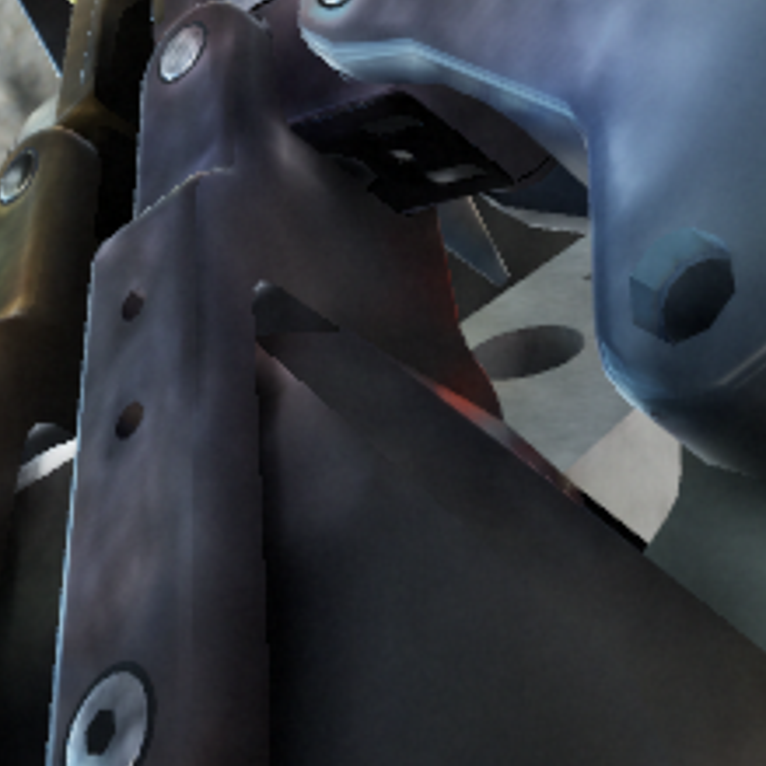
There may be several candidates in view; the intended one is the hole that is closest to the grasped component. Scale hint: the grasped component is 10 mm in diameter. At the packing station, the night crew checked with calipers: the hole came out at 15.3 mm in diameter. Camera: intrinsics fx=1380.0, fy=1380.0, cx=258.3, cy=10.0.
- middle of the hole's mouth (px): (522, 351)
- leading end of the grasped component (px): (503, 280)
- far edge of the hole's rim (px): (516, 329)
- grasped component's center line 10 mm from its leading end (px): (453, 220)
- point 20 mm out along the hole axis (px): (480, 197)
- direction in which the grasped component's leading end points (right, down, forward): [0.64, 0.75, 0.16]
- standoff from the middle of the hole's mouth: 9.2 mm
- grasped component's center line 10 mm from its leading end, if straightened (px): (482, 203)
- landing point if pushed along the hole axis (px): (522, 351)
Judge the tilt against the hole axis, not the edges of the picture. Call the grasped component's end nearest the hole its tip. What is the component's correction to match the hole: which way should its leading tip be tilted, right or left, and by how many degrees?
Left, 23 degrees
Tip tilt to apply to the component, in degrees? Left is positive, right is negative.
+23°
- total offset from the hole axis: 0.3 mm
